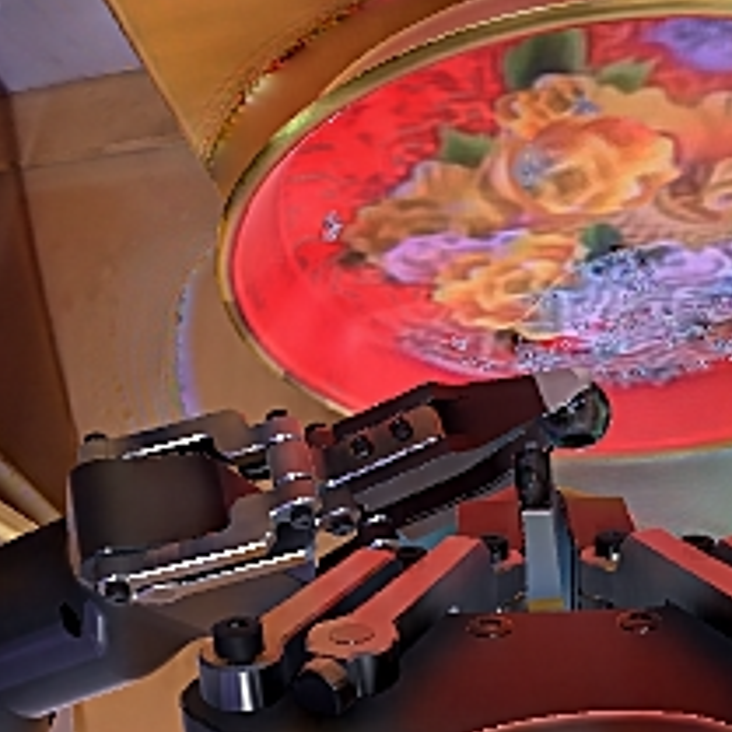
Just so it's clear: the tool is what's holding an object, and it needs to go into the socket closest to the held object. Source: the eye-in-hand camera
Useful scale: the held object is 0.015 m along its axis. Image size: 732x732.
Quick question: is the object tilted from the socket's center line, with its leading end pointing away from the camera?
no
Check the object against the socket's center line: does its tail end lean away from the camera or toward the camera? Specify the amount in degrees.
away, 13 degrees
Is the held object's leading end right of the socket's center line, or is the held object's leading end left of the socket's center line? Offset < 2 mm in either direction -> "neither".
left
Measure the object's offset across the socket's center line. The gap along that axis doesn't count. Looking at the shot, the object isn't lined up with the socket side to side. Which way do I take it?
Right
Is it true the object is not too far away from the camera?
Yes
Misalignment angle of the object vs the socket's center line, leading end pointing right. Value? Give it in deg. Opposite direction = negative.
0
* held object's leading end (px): (531, 443)
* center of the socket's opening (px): (575, 440)
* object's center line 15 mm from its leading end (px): (534, 510)
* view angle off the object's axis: 81 degrees
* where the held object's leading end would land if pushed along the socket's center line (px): (530, 414)
